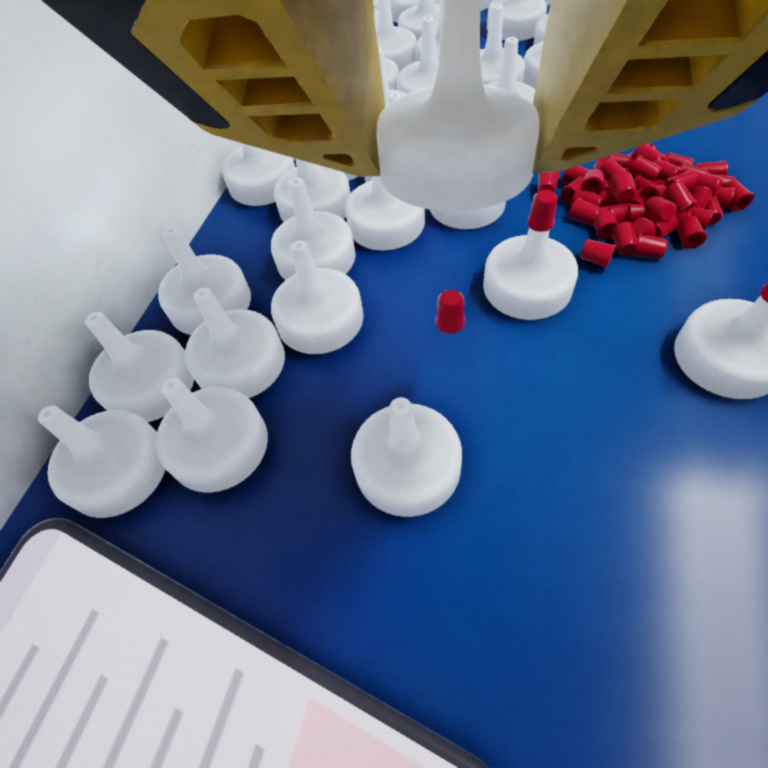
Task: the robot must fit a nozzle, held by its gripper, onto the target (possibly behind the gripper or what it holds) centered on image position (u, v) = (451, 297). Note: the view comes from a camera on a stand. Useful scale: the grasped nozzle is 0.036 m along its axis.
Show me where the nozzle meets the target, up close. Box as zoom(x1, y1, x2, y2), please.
zoom(250, 0, 630, 380)
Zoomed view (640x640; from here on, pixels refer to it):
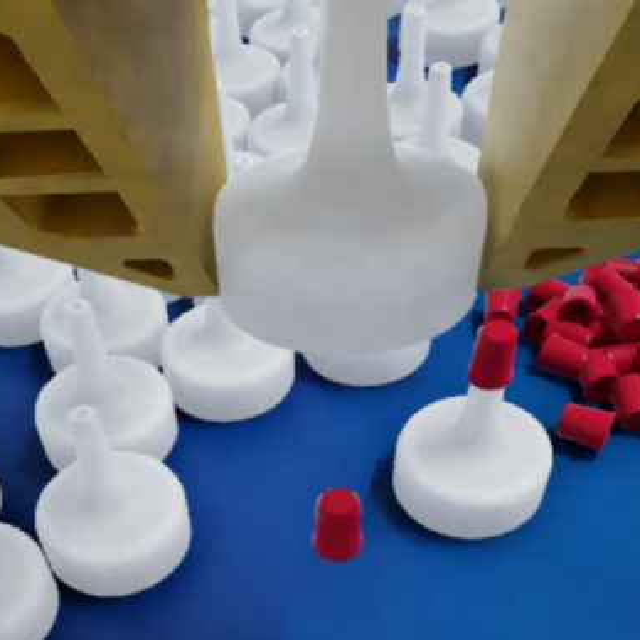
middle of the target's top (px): (338, 501)
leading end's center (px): (345, 286)
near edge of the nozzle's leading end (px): (343, 357)
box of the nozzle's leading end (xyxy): [217, 227, 476, 356]
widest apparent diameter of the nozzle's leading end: 259 px
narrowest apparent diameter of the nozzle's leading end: 129 px
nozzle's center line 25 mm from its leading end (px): (354, 53)
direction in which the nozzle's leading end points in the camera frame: [0.07, 0.65, 0.76]
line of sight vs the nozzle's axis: 63°
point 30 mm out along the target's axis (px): (343, 346)
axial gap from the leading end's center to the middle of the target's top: 38 mm
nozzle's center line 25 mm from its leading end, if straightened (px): (352, 67)
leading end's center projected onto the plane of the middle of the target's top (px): (338, 493)
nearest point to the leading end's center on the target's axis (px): (345, 293)

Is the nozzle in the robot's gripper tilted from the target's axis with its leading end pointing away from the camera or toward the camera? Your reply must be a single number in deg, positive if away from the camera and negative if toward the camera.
-8

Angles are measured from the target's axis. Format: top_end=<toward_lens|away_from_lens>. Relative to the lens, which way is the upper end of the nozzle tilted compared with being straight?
top_end=away_from_lens

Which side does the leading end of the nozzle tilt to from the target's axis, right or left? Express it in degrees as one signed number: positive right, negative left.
0

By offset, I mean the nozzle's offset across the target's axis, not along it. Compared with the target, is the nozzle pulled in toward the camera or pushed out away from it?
Pushed out

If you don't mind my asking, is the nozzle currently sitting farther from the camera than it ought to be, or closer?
farther
